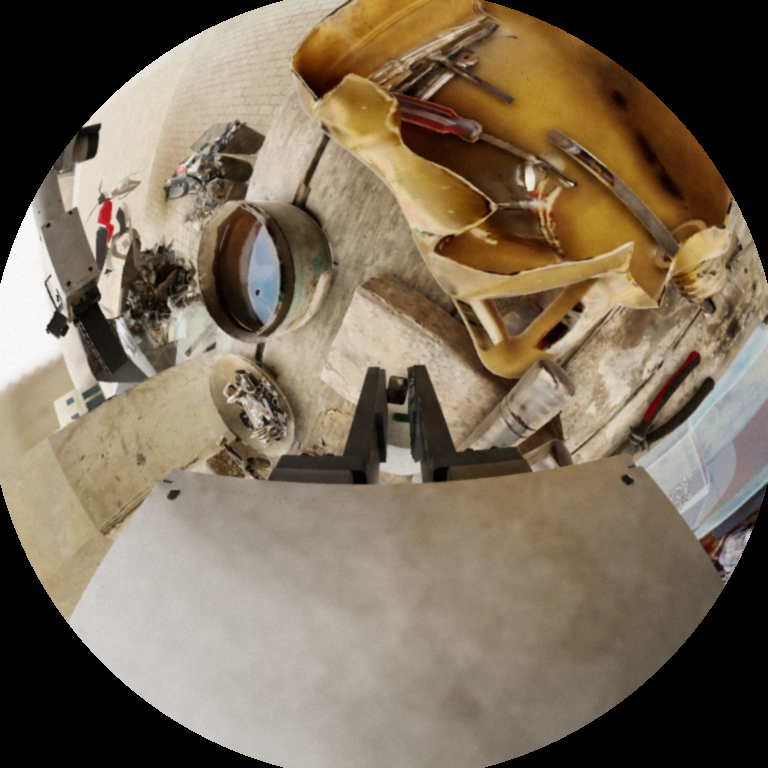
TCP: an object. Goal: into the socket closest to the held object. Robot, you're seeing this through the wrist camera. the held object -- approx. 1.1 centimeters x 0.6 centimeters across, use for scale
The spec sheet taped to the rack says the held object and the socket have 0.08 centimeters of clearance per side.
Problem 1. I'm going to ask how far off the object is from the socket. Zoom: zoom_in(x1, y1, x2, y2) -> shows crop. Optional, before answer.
zoom_in(330, 350, 430, 450)
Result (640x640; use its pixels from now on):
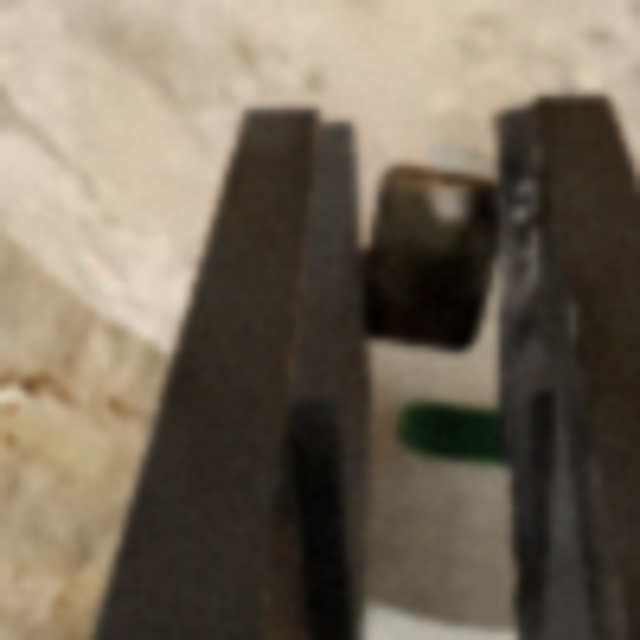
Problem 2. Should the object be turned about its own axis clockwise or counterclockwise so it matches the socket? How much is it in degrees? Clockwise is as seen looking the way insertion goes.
1° clockwise
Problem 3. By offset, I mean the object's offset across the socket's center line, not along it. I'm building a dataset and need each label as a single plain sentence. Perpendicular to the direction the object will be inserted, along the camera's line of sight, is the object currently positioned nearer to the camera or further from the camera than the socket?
It is positioned nearer to the camera.
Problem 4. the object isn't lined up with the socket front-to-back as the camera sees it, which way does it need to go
back, away from the camera
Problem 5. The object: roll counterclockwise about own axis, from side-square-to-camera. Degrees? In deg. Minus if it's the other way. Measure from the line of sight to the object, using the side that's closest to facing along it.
7
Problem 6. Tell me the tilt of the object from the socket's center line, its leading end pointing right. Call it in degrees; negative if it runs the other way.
-1
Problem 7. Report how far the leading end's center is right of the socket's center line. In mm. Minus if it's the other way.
-7.3
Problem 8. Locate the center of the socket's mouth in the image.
[475, 434]
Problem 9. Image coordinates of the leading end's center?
[413, 337]
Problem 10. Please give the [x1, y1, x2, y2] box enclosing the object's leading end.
[353, 313, 473, 361]
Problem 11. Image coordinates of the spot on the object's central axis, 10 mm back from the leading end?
[435, 239]
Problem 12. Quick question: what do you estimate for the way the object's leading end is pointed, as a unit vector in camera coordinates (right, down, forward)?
[-0.16, 0.87, 0.47]
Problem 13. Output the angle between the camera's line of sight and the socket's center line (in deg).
53
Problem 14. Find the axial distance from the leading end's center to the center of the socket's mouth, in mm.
11.1
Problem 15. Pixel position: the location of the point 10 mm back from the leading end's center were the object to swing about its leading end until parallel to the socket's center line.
[431, 242]
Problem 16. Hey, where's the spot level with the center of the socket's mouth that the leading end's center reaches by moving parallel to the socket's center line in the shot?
[394, 435]
